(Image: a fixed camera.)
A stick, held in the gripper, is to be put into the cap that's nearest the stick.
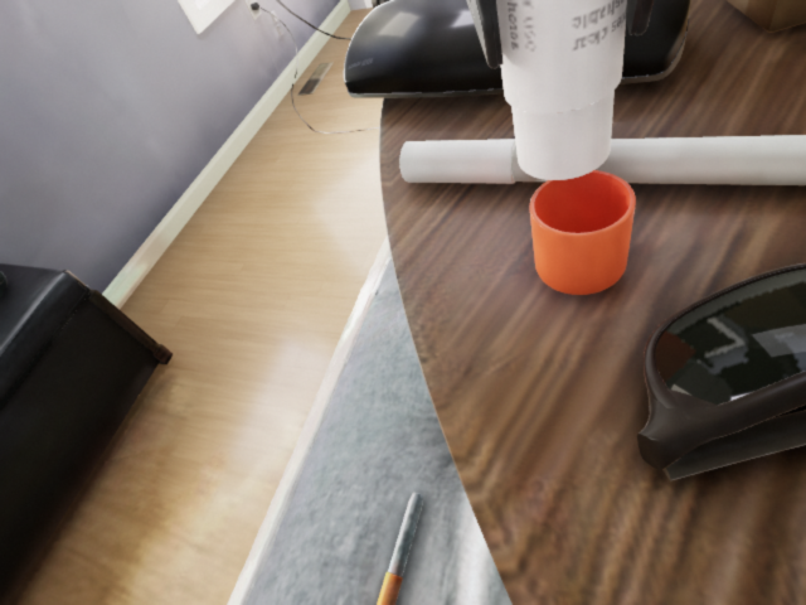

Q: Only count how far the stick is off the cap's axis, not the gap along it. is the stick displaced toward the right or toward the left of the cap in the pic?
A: toward the left
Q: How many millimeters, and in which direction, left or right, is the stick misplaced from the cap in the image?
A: 5 mm, left
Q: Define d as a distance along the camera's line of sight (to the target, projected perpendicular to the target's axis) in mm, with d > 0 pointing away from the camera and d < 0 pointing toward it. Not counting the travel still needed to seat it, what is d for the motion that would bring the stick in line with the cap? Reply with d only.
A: -9
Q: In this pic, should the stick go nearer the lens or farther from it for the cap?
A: Nearer
